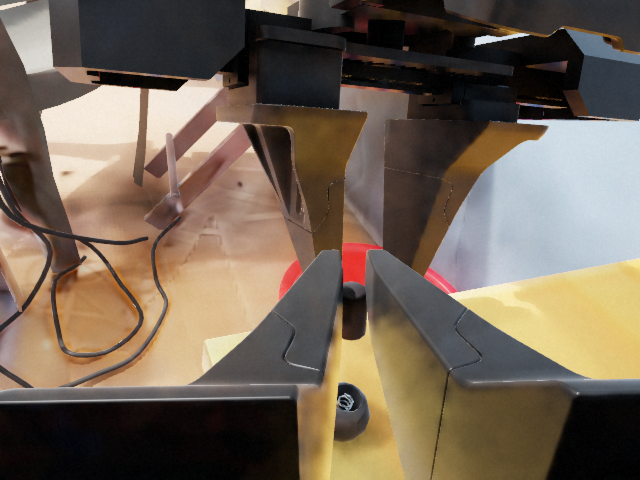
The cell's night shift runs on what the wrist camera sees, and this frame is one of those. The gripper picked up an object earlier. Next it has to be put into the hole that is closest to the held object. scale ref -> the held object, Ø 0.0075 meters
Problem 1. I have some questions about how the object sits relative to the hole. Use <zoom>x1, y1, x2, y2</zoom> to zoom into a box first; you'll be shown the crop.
<zoom>210, 200, 490, 480</zoom>
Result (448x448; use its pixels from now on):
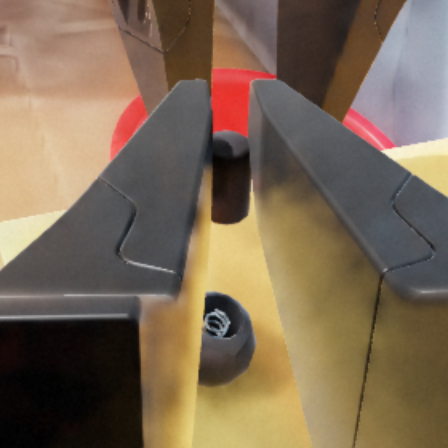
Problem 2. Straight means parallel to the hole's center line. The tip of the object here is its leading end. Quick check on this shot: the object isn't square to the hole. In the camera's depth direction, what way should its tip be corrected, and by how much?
Away from the camera, 4°
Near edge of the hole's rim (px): [212, 335]
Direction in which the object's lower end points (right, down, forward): [0.00, 0.88, 0.47]
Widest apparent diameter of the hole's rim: 48 px
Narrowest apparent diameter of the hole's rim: 38 px
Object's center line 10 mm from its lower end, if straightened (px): [241, 164]
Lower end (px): [225, 210]
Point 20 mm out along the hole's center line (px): [246, 249]
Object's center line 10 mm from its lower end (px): [226, 157]
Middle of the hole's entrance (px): [219, 316]
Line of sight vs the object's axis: 51 degrees
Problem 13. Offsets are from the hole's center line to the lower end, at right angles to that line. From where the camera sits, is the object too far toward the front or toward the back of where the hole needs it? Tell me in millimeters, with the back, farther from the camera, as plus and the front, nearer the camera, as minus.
-9 mm
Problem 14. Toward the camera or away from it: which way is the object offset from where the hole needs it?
Toward
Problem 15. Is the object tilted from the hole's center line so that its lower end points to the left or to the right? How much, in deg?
14 degrees right
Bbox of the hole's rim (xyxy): [196, 296, 242, 337]
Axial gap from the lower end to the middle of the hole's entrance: 36 mm
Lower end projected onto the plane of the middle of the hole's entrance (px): [178, 341]
